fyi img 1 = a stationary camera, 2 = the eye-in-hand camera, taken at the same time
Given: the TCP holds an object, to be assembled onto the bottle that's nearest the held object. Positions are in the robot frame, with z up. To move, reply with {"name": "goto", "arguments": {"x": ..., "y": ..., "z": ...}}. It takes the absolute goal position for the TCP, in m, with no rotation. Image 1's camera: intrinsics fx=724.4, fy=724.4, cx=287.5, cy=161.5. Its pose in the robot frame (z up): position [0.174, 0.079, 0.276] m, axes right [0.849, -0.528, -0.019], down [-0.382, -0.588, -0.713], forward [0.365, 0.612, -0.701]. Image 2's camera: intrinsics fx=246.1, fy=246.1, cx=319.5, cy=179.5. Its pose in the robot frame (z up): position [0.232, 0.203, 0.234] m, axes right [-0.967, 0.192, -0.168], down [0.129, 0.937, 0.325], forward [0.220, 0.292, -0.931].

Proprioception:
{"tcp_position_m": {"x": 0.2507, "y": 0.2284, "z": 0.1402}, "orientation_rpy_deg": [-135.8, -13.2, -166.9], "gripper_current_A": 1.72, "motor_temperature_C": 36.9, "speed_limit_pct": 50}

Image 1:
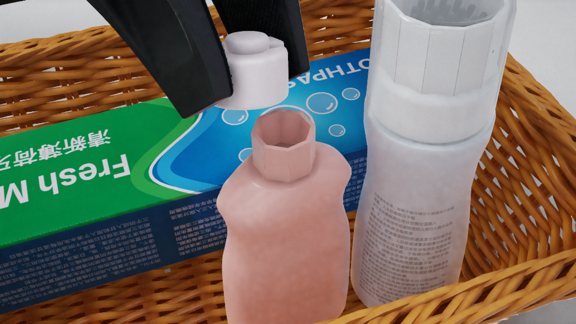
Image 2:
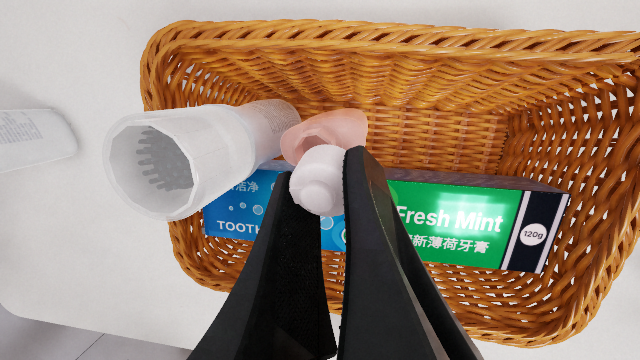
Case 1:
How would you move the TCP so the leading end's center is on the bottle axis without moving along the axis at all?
{"name": "goto", "arguments": {"x": 0.2597, "y": 0.2228, "z": 0.1402}}
